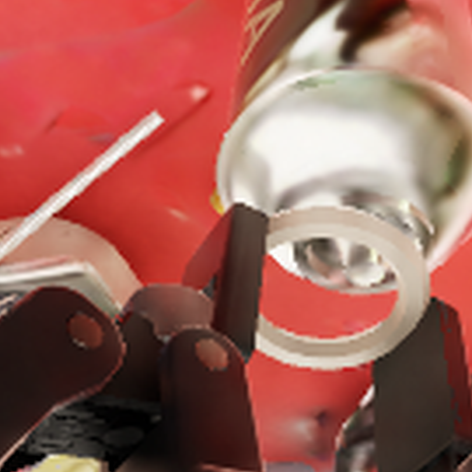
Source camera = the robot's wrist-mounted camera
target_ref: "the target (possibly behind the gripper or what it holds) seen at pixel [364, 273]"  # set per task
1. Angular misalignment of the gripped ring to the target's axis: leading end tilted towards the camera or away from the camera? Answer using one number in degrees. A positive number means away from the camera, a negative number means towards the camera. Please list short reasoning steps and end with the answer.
If it were straight, the gripped ring would be seen about 52° from end-on
It's seen about 42° from end-on
Its rear end leans 52 - 42 = 10° towards the camera, so its leading end points away from the camera
Answer: 10
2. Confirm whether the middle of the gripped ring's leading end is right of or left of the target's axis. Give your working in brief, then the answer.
Leading end at [324, 282], target at [364, 273]
Gap along the axis ≈ 5.8 mm
Pushed straight on, it lands at [324, 260]
Its miss has a component of 39.3 px left
Scale that way ≈ 4.94 px/mm
Offset = 39.3 / 4.94 = 8.0 mm
Answer: left
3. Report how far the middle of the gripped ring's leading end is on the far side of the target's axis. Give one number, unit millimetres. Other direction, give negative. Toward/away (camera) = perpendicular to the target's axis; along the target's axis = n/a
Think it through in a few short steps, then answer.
Leading end at [324, 282], target at [364, 273]
Gap along the axis ≈ 5.8 mm
Pushed straight on, it lands at [324, 260]
Its miss has a component of 13.5 px towards the camera
Scale that way ≈ 3.06 px/mm
Offset = 13.5 / 3.06 = 4.4 mm
Answer: -4.4
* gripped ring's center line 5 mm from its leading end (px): [324, 299]
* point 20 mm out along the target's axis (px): [366, 354]
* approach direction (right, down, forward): [0.01, -0.61, 0.79]
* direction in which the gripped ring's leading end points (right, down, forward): [0.02, -0.45, 0.89]
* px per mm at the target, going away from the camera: 3.0
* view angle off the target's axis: 52 degrees
